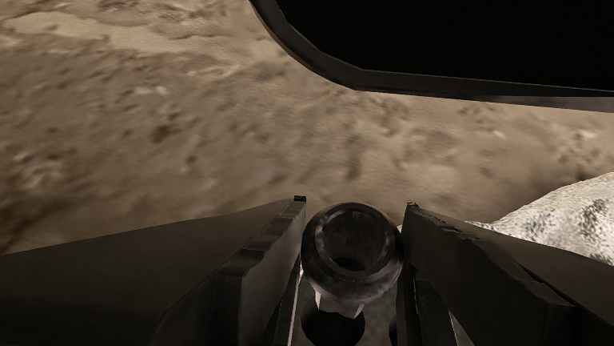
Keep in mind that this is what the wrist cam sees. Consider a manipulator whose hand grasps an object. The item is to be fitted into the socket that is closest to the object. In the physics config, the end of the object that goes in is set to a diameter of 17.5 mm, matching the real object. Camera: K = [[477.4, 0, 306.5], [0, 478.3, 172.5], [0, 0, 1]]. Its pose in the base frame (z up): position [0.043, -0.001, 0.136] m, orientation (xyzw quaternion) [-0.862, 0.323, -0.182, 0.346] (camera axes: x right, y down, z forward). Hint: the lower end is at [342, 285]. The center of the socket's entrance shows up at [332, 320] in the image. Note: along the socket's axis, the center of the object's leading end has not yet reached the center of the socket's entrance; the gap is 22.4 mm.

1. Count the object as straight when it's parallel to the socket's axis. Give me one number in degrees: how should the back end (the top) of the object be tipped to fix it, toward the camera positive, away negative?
-15°
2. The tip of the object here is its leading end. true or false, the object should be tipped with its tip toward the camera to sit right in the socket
true
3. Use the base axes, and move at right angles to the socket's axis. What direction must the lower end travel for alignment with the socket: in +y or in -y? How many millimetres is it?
+y, 1.6 mm
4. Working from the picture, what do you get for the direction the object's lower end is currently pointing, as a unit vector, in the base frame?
[0.21, 0.13, -0.97]
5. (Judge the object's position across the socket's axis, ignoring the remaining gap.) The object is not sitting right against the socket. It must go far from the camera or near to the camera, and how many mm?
Far from the camera, by 2.7 mm.
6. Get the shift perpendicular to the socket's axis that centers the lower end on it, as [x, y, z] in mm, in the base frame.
[2.2, 1.6, 0.0]
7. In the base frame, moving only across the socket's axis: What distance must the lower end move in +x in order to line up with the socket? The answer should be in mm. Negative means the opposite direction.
2.2
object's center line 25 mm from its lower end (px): [353, 245]
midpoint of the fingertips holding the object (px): [351, 228]
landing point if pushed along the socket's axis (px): [331, 329]
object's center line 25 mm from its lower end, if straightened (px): [359, 220]
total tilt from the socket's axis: 15°
